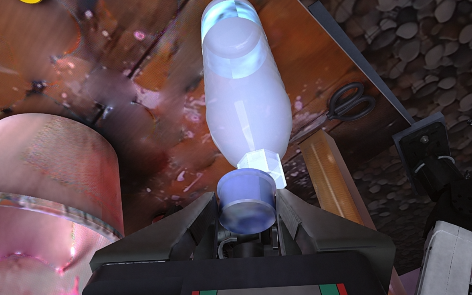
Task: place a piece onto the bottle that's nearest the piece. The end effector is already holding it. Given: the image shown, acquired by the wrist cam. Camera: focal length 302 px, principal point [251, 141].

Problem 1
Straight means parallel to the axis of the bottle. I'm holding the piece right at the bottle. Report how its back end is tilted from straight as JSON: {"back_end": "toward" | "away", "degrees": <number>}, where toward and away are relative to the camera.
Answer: {"back_end": "toward", "degrees": 5}

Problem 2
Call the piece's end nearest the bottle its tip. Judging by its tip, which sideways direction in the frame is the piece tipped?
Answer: Right

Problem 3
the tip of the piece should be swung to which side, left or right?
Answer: left

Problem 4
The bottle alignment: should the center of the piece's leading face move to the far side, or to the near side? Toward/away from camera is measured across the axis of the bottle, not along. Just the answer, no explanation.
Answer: Far side

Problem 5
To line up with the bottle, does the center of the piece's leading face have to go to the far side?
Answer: Yes
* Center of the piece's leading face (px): [246, 188]
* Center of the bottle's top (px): [263, 185]
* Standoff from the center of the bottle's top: 2.8 mm
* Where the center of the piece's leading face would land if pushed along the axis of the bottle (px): [246, 184]
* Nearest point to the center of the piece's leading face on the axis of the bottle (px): [264, 189]
